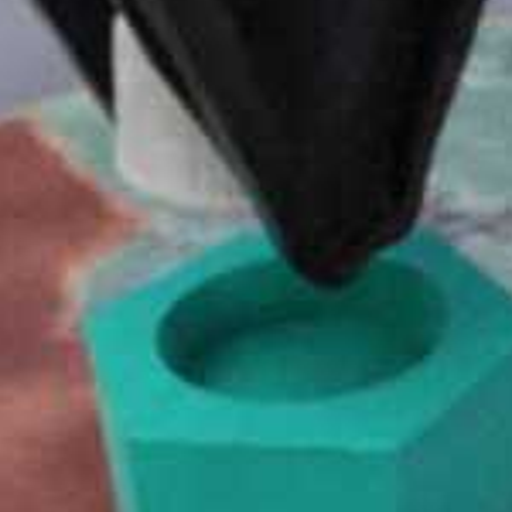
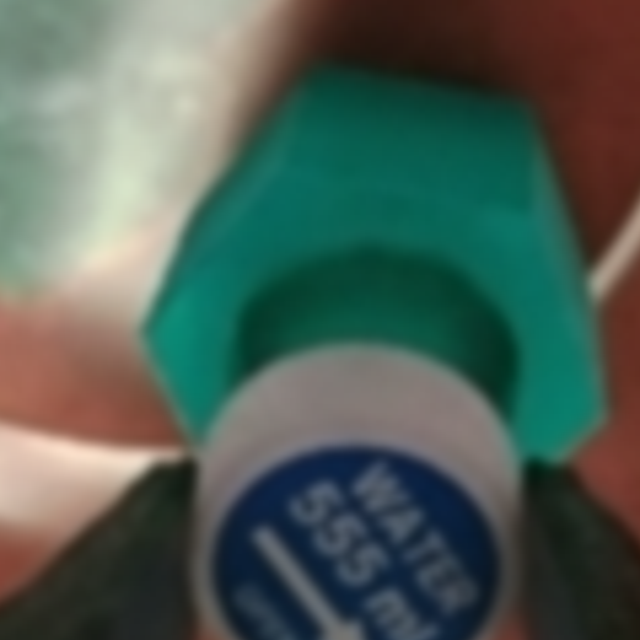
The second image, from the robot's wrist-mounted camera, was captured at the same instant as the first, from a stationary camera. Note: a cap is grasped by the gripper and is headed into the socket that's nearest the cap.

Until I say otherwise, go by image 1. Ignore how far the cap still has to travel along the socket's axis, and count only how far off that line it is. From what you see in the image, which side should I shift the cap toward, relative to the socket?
The right
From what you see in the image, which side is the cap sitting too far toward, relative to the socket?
The left
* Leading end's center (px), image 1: (271, 155)
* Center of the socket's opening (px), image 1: (302, 319)
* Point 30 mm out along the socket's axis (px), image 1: (269, 35)
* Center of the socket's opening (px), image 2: (372, 378)
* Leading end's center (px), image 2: (358, 491)
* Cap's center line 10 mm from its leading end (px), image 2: (356, 545)
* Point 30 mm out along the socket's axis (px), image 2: (346, 552)
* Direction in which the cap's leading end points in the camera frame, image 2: [0.00, -0.41, 0.91]
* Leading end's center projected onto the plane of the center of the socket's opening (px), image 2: (372, 391)
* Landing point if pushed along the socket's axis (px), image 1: (289, 324)
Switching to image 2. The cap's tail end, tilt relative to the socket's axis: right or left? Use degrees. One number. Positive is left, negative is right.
-3
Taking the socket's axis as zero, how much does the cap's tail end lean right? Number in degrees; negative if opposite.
+3
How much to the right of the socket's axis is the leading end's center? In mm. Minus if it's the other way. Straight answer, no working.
+0.3
